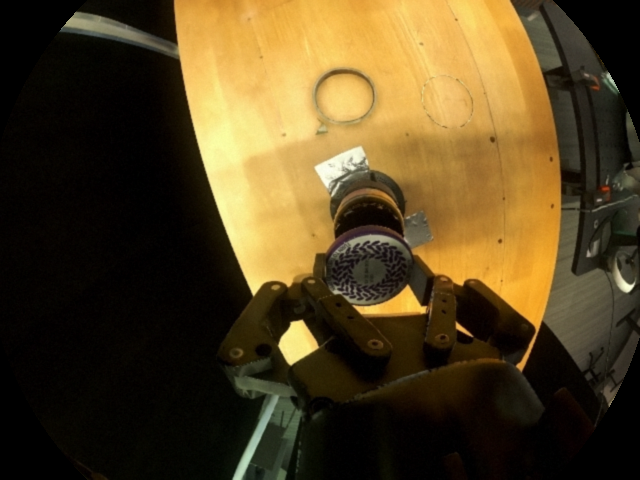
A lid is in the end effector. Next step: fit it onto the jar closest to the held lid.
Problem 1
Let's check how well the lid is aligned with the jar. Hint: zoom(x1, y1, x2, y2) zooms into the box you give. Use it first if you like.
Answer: zoom(320, 180, 460, 320)
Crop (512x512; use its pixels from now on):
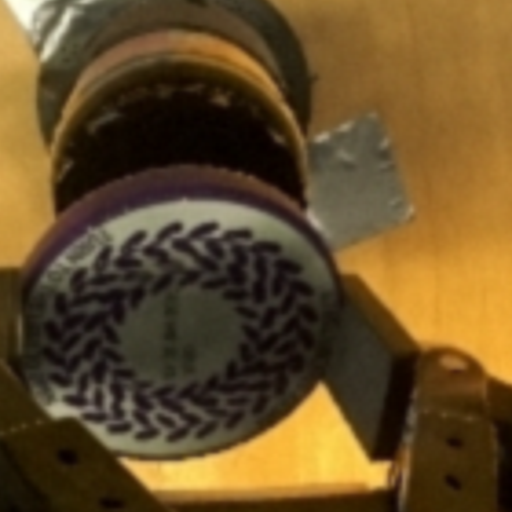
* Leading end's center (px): (175, 312)
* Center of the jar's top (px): (180, 224)
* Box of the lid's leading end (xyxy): [11, 164, 330, 431]
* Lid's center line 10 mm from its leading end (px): (182, 343)
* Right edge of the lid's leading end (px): (331, 293)
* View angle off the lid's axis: 37 degrees
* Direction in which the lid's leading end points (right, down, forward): [0.03, -0.49, 0.87]
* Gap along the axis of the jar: 31 mm
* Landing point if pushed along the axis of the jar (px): (173, 252)
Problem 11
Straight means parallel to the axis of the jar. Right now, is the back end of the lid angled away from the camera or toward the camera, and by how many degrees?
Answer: Away from the camera, 9 degrees
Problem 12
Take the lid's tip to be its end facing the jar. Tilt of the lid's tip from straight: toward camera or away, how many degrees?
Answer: Toward, 9°
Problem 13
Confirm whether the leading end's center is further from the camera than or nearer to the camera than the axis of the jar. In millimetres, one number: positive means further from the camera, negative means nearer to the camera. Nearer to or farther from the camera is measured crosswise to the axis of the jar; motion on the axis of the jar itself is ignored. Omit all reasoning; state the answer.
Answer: 7
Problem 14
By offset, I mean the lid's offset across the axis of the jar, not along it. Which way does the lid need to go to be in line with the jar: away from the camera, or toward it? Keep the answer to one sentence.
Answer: It needs to go toward the camera.
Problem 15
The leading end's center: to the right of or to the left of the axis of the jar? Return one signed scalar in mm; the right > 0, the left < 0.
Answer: -2
